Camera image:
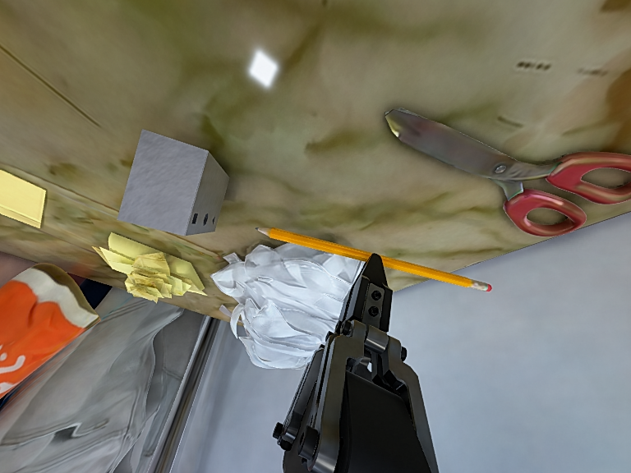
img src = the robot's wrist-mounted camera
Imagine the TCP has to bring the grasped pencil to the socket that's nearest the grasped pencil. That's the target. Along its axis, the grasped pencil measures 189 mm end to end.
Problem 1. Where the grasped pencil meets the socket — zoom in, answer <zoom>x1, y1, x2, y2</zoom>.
<zoom>160, 150, 310, 300</zoom>
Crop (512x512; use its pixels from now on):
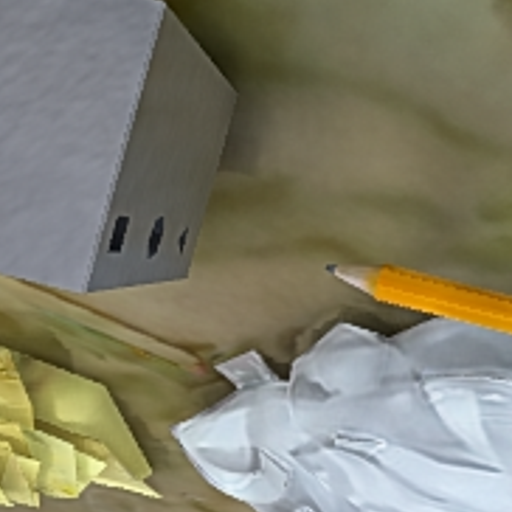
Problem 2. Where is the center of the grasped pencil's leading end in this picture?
[326, 267]
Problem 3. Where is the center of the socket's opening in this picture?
[155, 237]
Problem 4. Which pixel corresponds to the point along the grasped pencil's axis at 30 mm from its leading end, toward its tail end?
[466, 303]
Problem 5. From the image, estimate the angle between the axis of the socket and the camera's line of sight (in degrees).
76 degrees
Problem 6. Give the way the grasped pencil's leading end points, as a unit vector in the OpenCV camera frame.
[-0.96, -0.25, -0.10]
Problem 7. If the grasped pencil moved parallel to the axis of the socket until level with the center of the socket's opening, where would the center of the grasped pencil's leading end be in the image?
[159, 222]
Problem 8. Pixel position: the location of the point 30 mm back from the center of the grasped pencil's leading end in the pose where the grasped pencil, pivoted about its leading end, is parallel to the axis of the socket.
[464, 304]
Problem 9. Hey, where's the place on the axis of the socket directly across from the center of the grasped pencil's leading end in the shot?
[322, 280]
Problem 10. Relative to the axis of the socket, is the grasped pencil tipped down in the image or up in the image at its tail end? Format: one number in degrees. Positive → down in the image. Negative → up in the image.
0
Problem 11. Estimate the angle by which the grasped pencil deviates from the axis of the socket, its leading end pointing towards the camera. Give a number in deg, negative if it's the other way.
-7
